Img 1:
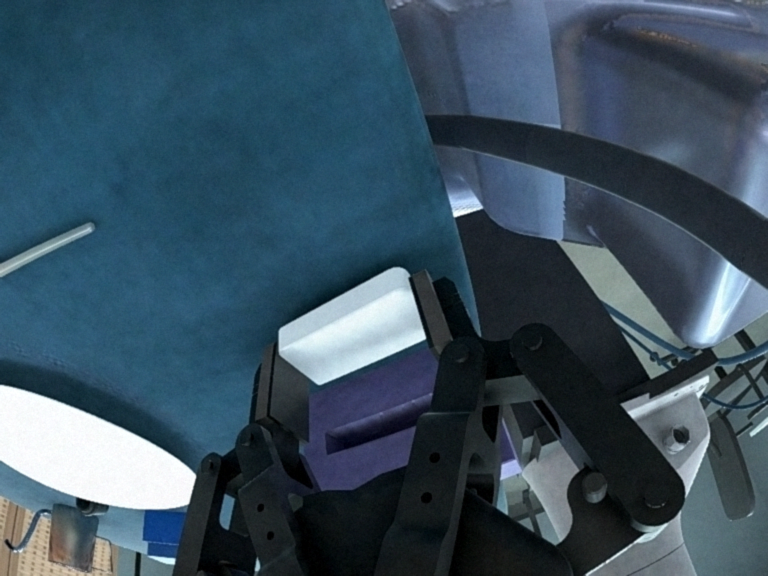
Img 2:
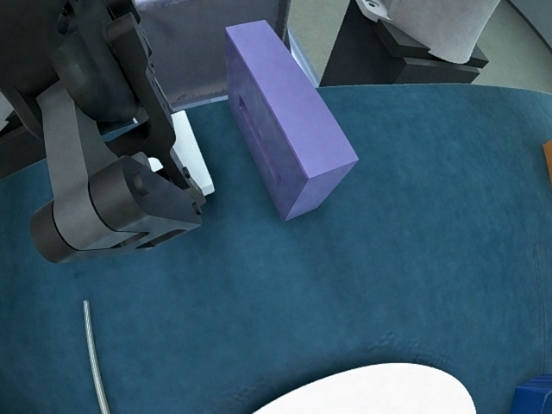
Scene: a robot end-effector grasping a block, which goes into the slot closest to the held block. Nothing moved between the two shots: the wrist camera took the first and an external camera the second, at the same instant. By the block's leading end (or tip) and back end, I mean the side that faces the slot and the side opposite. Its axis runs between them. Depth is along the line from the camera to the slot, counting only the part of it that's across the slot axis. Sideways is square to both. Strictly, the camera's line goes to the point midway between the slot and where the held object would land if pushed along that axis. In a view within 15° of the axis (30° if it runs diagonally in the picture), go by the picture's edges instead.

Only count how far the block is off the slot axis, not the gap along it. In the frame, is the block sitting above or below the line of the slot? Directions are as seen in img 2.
Above

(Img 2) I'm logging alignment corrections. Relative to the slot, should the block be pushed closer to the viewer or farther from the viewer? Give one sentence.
It should be pushed closer to the viewer.

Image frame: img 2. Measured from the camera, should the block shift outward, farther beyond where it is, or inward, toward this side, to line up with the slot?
Inward

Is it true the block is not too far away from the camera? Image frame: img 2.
No

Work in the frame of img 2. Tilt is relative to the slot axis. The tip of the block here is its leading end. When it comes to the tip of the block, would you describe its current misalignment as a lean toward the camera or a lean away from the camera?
Away

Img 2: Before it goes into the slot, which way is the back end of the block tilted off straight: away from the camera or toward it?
The back end is tilted 1.5° toward the camera.

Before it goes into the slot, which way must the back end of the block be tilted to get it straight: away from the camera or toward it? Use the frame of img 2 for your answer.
The back end must be tilted 1.5° away from the camera.
